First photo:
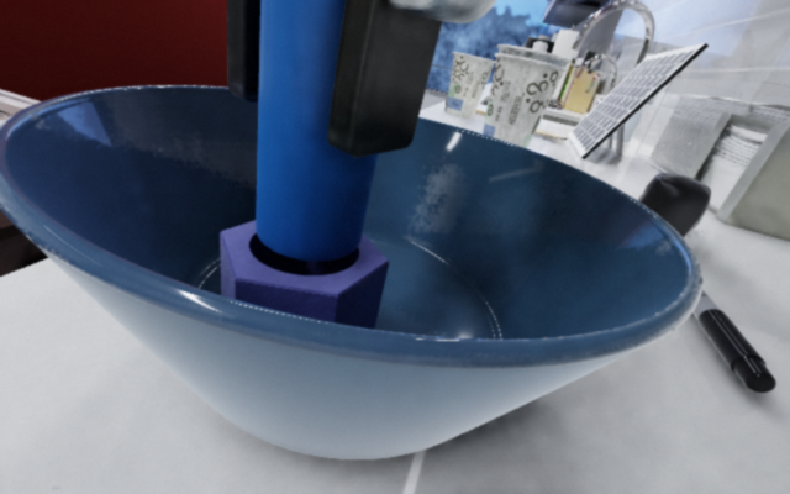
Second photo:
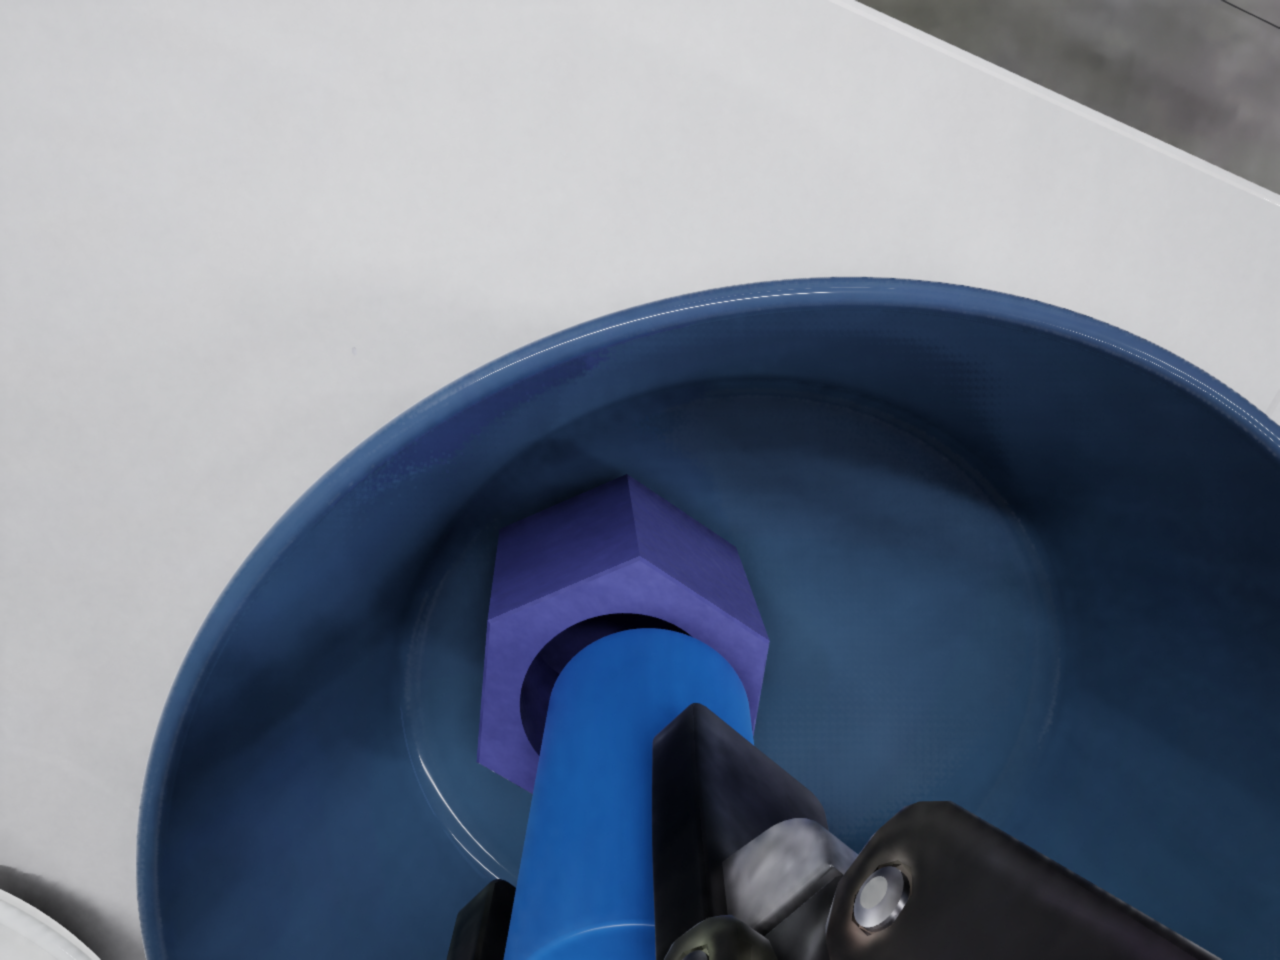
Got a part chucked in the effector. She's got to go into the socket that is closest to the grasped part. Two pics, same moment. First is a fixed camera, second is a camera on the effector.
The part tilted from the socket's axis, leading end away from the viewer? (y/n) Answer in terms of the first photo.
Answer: yes
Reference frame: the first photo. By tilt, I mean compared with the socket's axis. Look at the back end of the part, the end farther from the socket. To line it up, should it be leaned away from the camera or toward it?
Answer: Away
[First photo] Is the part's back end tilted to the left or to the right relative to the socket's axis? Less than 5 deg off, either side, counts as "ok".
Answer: ok
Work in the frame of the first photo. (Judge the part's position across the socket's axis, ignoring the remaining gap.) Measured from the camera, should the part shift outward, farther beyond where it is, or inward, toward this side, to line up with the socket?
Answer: Inward
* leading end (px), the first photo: x=310, y=231
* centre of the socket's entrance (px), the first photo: x=306, y=245
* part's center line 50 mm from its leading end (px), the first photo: x=331, y=40
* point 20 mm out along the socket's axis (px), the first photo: x=313, y=179
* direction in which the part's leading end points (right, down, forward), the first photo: [-0.21, 0.82, 0.53]
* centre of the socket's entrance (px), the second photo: x=621, y=704
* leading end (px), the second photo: x=648, y=715
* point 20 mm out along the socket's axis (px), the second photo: x=628, y=782
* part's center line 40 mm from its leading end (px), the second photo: x=644, y=905
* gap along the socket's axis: 3 mm
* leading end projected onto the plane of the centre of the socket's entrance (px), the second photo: x=647, y=706
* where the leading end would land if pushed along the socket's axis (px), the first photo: x=309, y=239
